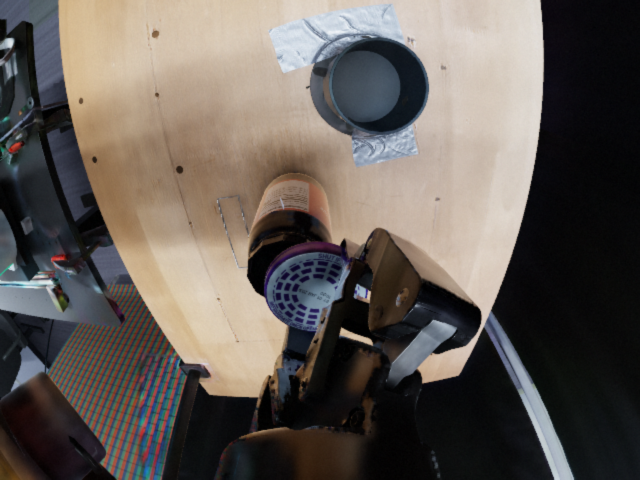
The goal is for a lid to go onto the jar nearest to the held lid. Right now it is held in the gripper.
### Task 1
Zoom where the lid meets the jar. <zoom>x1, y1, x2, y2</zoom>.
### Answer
<zoom>200, 130, 450, 380</zoom>
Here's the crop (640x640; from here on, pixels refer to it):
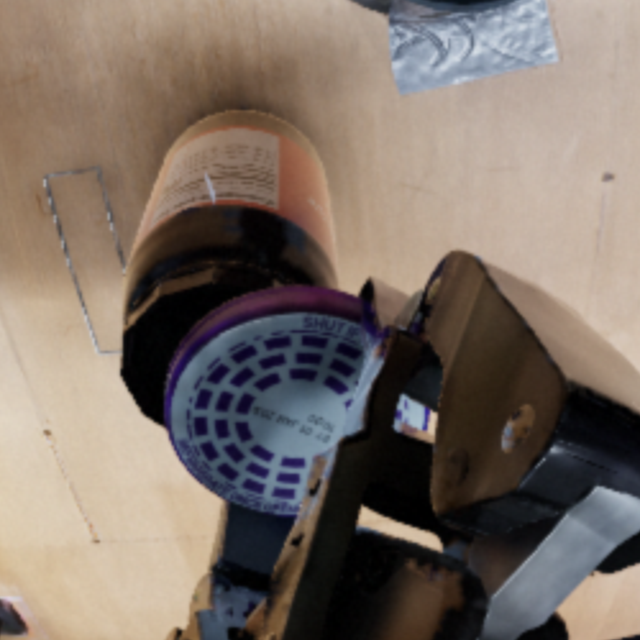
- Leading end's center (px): (297,401)
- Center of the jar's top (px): (224,373)
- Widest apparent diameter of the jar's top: 212 px
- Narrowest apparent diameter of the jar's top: 163 px
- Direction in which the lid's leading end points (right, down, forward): [-0.04, -0.44, 0.90]
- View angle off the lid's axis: 36°
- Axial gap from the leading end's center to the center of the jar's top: 19 mm
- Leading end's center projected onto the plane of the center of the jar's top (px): (295,356)
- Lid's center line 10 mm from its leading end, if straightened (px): (297,428)
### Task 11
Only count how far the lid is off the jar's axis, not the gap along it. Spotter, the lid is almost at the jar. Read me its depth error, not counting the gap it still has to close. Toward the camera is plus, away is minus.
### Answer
+7 mm
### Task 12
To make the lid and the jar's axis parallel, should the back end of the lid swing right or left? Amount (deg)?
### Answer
0°
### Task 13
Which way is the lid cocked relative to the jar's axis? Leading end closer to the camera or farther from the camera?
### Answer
Farther
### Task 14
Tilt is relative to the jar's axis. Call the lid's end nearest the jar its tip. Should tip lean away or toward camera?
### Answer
toward
